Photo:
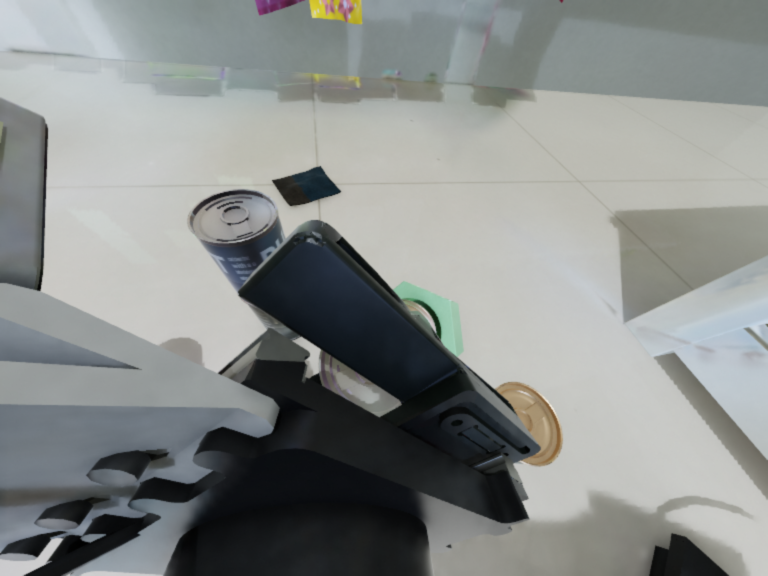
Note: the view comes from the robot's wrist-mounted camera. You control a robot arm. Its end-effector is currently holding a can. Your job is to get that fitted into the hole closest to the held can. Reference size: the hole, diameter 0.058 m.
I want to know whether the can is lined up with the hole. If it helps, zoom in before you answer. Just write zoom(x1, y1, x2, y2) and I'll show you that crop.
zoom(330, 250, 470, 390)
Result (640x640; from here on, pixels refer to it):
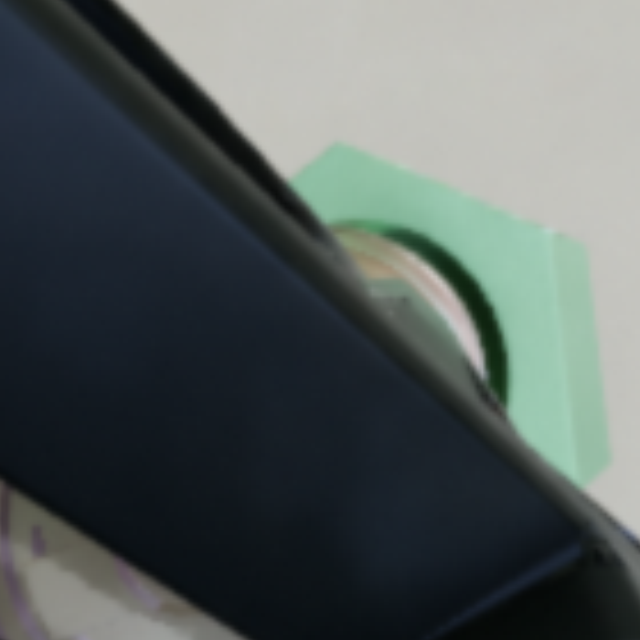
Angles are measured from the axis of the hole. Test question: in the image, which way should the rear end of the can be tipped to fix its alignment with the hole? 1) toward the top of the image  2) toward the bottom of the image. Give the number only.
1
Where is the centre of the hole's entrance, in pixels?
x=355, y=372
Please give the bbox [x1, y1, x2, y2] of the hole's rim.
[220, 219, 508, 531]
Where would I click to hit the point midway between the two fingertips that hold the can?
x=227, y=381
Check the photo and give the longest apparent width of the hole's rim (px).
313 px
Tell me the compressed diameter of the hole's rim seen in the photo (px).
287 px
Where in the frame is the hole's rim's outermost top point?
x=330, y=222
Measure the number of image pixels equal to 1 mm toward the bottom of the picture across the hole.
5.4
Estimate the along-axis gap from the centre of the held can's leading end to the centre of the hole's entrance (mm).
12.6 mm
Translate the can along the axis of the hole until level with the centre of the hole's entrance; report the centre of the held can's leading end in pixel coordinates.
x=358, y=370
